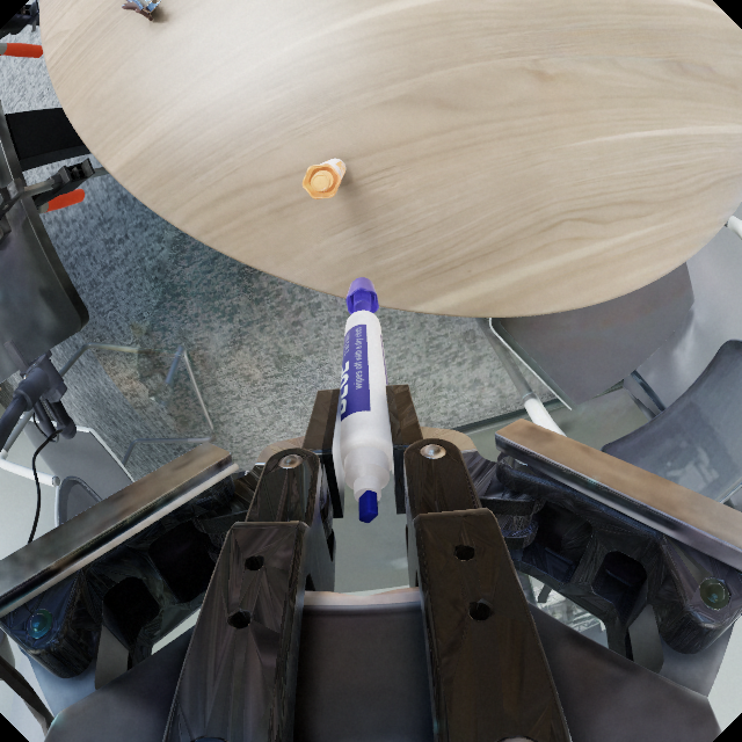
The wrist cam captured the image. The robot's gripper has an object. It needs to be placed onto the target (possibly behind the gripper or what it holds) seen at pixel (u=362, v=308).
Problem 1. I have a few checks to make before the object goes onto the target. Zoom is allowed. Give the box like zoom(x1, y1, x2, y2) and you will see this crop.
zoom(310, 270, 430, 390)
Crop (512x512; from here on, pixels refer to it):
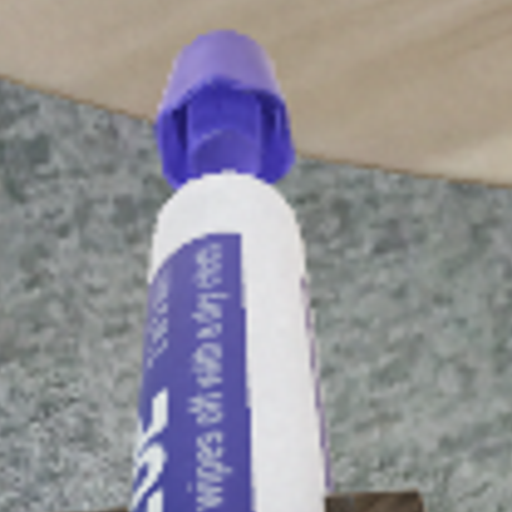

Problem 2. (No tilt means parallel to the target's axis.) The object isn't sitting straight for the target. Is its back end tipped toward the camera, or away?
Toward

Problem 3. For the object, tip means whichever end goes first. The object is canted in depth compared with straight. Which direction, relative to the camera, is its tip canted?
Away from the camera

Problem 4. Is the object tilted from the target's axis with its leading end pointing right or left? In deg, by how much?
0.2° right

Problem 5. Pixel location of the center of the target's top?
[225, 162]

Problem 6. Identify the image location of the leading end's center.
[226, 239]

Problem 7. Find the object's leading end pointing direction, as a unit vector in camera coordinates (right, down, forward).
[-0.03, -0.52, 0.85]

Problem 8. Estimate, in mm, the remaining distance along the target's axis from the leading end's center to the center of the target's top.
24.8 mm

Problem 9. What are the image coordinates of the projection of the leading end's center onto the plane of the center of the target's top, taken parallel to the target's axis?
[223, 147]
